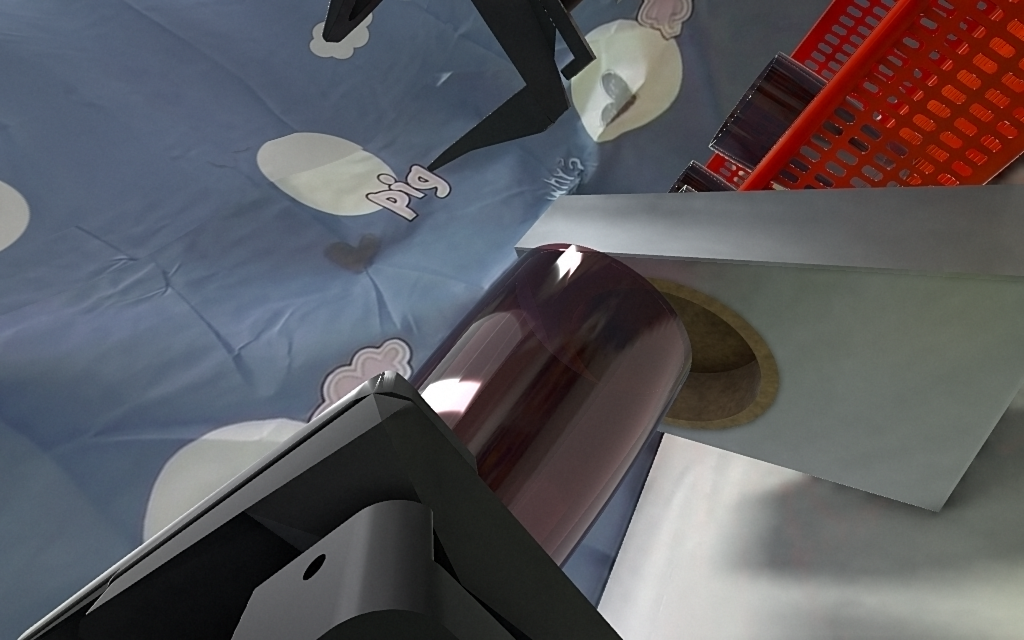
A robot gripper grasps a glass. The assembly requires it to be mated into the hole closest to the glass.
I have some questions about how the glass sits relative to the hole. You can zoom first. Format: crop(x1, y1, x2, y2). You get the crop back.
crop(450, 70, 990, 610)
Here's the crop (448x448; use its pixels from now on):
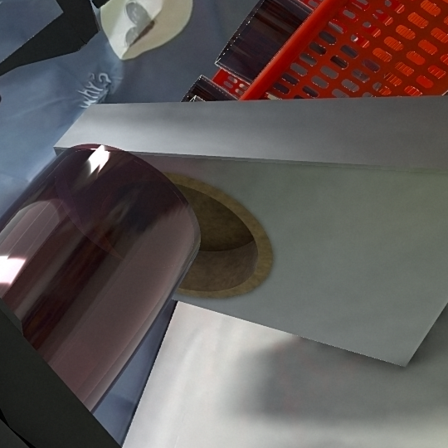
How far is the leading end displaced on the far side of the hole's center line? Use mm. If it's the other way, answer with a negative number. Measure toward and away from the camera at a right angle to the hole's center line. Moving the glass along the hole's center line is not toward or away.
-18
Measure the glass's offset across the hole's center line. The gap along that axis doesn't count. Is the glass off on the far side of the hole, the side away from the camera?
No
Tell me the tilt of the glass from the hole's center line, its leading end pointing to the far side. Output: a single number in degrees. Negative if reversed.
-2.2
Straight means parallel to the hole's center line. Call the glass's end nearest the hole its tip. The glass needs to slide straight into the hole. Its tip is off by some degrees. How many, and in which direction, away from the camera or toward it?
2.2 degrees, toward the camera.
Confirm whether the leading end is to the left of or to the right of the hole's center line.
Left
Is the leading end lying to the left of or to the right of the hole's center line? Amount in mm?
28 mm left
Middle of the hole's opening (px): [170, 241]
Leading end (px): [117, 213]
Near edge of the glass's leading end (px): [138, 156]
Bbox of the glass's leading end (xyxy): [51, 143, 200, 271]
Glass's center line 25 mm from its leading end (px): [88, 251]
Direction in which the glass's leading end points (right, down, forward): [0.59, -0.64, 0.49]
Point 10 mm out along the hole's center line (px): [163, 256]
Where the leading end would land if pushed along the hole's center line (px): [128, 194]
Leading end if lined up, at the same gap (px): [161, 260]
